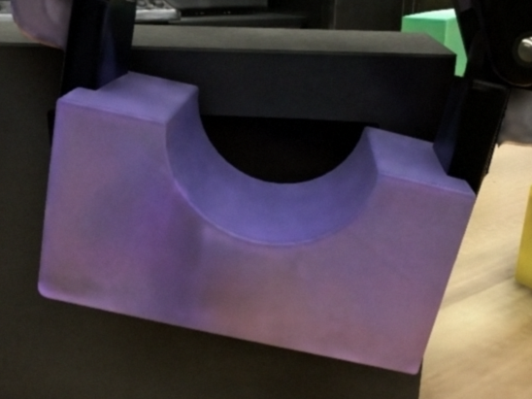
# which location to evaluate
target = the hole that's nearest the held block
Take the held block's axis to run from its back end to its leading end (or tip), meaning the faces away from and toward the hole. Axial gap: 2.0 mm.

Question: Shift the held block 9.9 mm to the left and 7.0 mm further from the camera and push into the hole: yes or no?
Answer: No. Twist the held block 11° anticlockwise, as seen from its back end. Then make that move, and push it straight in.
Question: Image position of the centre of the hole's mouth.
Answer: (213, 197)
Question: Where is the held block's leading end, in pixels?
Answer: (260, 185)
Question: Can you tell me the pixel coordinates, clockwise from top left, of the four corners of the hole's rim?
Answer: (44, 109), (380, 118), (368, 279), (62, 268)
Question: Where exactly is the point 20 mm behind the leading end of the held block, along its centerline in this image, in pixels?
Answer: (252, 215)
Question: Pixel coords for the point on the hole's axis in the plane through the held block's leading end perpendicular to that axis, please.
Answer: (212, 200)
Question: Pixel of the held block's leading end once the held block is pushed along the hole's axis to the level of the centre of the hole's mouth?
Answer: (261, 183)
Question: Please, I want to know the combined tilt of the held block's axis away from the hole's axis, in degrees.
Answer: 1°
